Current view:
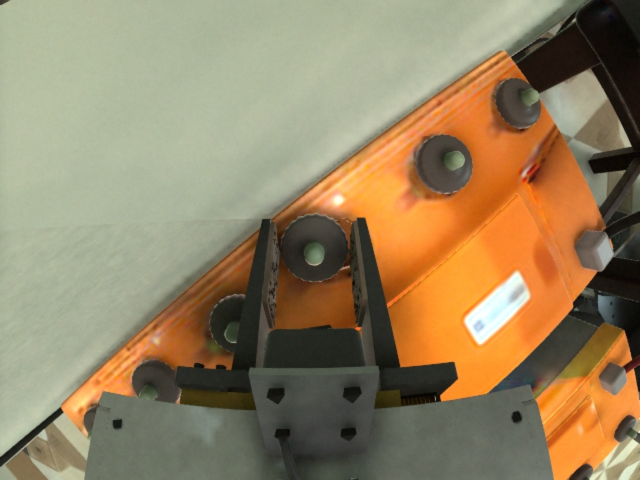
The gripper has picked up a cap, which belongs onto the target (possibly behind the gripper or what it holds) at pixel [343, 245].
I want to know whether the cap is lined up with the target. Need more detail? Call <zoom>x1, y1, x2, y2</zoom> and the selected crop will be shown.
<zoom>220, 150, 440, 370</zoom>
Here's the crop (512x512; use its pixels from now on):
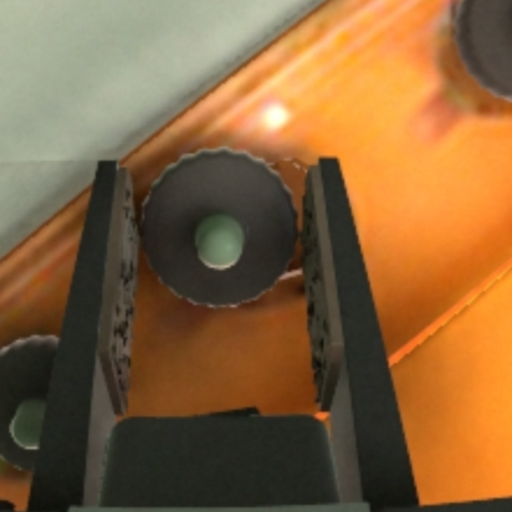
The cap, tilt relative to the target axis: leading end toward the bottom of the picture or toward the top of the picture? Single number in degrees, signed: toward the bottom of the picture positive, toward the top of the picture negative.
-7
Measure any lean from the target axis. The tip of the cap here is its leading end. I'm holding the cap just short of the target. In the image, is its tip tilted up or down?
Up
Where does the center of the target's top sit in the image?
(287, 222)
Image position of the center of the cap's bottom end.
(219, 223)
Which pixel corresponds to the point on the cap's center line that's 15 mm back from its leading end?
(219, 238)
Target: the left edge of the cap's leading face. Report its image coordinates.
(141, 223)
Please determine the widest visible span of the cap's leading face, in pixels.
156 px
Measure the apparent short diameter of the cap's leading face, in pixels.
152 px
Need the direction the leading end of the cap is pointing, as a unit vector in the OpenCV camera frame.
[-0.02, -0.19, 0.98]
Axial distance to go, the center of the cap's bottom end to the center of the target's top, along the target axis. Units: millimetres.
Hard to tell from nearly end-on: probably 0 to 17 mm. A side view would help.
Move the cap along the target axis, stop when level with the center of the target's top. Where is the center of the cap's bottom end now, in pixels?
(219, 222)
